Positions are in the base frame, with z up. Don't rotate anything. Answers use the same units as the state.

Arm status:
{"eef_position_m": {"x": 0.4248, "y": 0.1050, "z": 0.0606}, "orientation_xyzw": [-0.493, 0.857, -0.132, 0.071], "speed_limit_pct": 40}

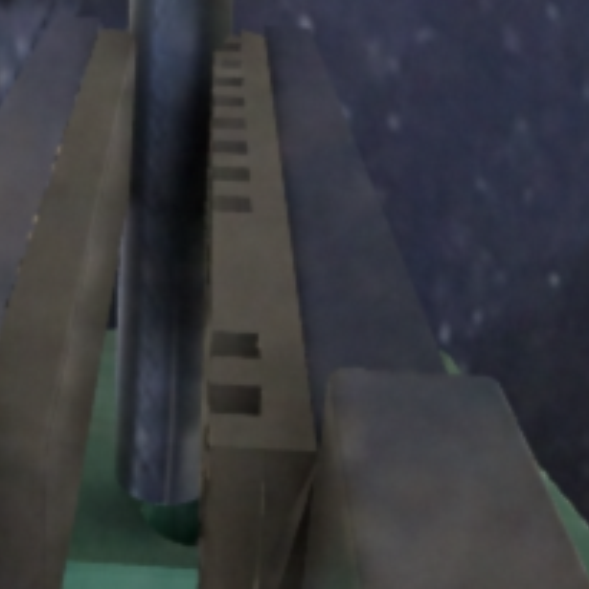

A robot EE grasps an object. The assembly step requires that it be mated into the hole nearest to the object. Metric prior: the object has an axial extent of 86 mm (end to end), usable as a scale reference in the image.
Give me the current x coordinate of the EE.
0.4248 m
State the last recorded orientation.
[-0.493, 0.857, -0.132, 0.071]
